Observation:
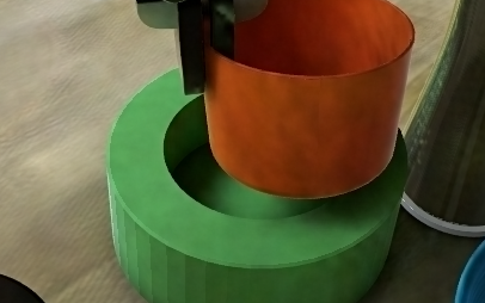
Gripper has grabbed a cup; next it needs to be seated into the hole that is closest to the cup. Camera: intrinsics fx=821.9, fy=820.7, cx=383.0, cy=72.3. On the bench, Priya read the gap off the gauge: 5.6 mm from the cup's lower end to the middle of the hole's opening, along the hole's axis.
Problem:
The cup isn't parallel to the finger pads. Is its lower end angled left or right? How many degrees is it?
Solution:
Left, 3°
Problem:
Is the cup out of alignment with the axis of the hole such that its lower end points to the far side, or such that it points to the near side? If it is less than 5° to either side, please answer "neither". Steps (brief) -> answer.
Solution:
If it were straight, the cup would be seen about 45° from end-on
It's seen about 55° from end-on
Its top leans 55 - 45 = 10° to the far side, so its lower end points to the near side
=> Near side
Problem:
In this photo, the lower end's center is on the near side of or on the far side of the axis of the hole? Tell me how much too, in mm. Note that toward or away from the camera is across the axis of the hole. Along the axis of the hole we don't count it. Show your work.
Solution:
Lower end at (302, 149), hole at (262, 145)
Gap along the axis ≈ 5.6 mm
Pushed straight in, it lands at (301, 159)
Its miss has a component of 11.0 px to the near side
Scale that way ≈ 1.95 px/mm
Offset = 11.0 / 1.95 = 5.6 mm
=> Near side, 5.6 mm
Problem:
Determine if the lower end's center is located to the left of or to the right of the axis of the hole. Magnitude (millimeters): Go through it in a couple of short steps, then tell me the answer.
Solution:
Lower end at (302, 149), hole at (262, 145)
Gap along the axis ≈ 5.6 mm
Pushed straight in, it lands at (301, 159)
Its miss has a component of 40.8 px right
Scale that way ≈ 2.72 px/mm
Offset = 40.8 / 2.72 = 15.0 mm
=> Right, 15.0 mm
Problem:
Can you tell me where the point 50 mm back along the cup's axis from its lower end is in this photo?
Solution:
(308, 25)
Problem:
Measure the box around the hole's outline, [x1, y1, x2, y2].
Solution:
[164, 82, 356, 219]
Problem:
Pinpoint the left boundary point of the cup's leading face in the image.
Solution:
(216, 145)
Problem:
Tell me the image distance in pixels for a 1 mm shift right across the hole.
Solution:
2.7
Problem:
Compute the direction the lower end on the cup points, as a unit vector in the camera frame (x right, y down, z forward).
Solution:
[-0.08, 0.87, 0.49]
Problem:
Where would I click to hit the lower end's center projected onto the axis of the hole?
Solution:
(263, 134)
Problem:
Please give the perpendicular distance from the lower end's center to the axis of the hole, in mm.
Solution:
16.0 mm
